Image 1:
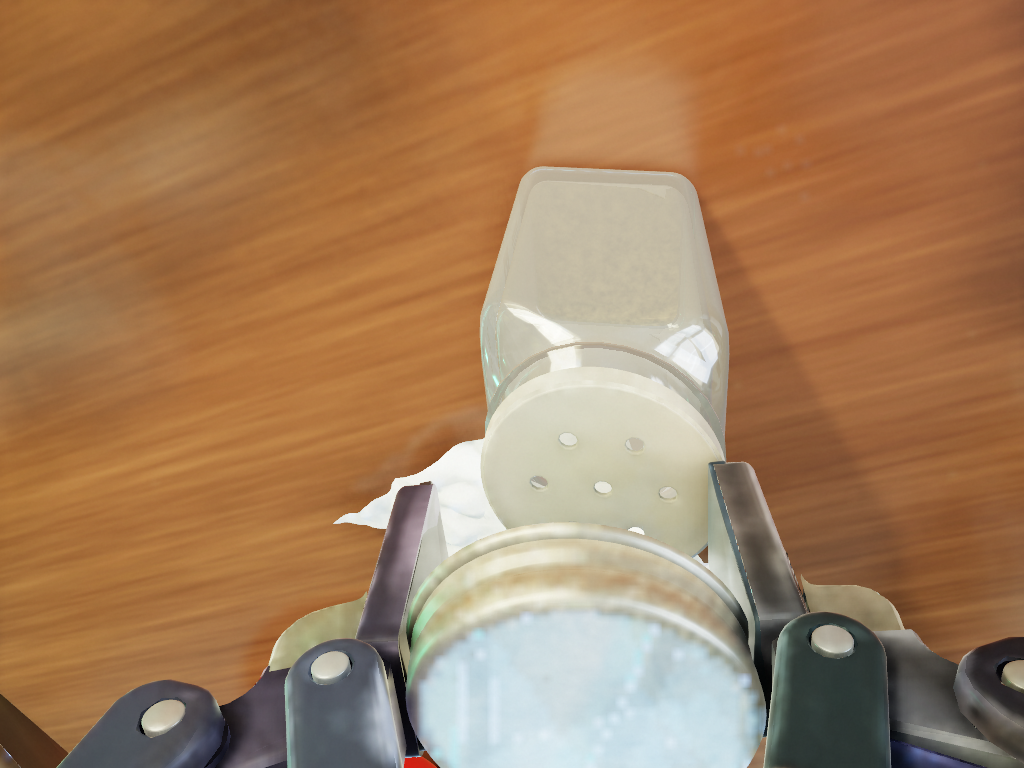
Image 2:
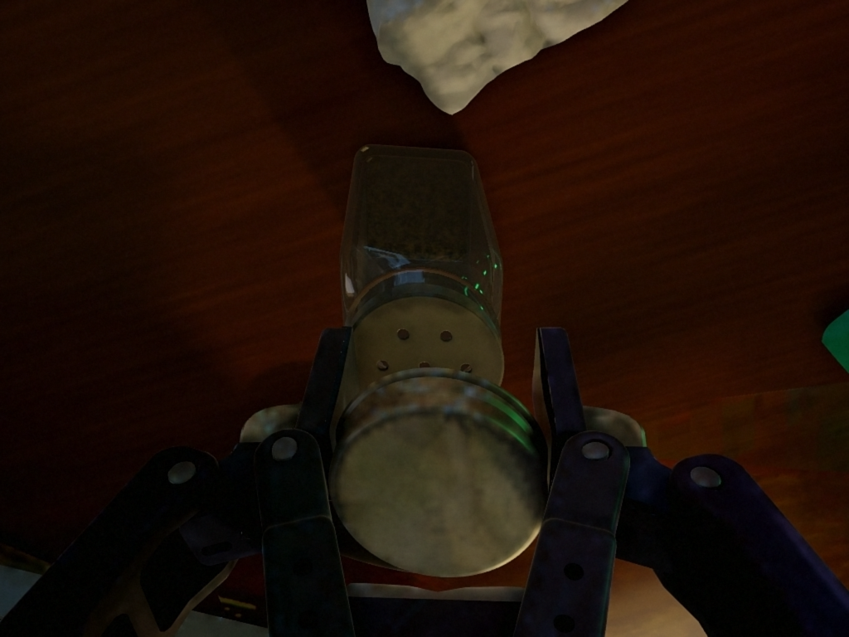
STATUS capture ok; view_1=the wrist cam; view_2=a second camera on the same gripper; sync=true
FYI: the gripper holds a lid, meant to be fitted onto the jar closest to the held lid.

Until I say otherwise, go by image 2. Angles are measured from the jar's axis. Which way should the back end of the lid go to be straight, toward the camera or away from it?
Away from the camera, by 2°.
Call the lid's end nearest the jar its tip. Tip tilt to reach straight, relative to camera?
2° toward the camera.
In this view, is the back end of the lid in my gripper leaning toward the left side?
Yes
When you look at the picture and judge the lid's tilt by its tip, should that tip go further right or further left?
The tip should go further left.
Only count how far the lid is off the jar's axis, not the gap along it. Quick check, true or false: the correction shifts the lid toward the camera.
True
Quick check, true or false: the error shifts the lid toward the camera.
False
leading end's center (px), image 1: [579, 649]
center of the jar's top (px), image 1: [604, 488]
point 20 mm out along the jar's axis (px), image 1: [599, 576]
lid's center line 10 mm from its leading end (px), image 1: [582, 714]
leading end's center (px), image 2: [441, 458]
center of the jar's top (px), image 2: [423, 368]
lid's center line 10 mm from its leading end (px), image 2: [440, 491]
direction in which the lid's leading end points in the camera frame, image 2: [0.04, -0.49, 0.87]
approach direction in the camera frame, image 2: [-0.05, -0.50, 0.86]
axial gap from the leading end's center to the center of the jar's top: 33.9 mm
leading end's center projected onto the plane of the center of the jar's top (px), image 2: [431, 369]
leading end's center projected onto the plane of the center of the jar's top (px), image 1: [591, 486]
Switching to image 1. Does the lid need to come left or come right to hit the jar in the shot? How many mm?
Right, 2.1 mm
